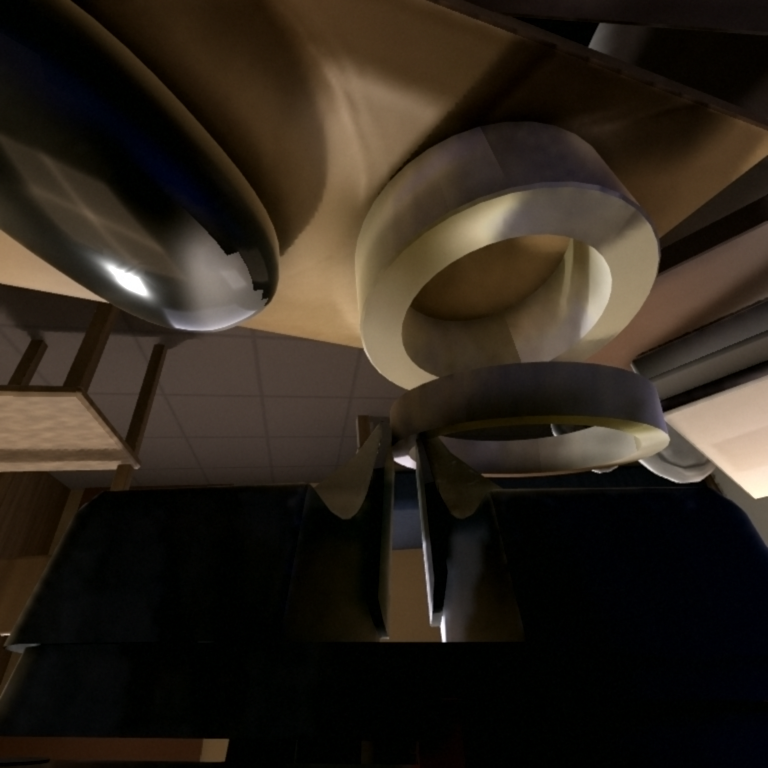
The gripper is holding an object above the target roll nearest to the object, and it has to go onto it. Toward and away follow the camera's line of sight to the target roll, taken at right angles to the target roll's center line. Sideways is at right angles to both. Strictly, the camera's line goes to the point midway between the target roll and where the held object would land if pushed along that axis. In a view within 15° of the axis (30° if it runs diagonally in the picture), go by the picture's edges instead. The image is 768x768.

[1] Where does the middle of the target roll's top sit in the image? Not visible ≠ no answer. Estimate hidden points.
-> (502, 323)

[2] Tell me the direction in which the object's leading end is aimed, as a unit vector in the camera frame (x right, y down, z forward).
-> [0.03, -0.92, 0.39]

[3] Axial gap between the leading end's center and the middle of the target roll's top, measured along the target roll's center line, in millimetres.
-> 31.8 mm

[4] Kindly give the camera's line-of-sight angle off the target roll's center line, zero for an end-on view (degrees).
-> 52°

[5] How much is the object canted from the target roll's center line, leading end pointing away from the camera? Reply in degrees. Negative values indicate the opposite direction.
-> -7

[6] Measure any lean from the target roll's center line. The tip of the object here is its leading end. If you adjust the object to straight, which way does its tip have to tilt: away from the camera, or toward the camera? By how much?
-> Away from the camera, 7 degrees

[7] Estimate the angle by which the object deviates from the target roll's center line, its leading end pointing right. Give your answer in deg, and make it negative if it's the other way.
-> 11

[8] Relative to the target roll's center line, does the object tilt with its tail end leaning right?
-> No

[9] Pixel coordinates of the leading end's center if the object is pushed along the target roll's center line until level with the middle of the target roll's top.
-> (490, 348)

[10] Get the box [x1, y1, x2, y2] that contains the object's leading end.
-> [391, 361, 655, 444]

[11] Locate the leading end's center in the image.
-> (511, 415)

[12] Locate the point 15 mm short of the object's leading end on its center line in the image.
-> (516, 455)

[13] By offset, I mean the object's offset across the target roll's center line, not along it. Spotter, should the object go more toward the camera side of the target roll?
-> Yes

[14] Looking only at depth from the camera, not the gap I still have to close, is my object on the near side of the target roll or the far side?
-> It's on the far side.
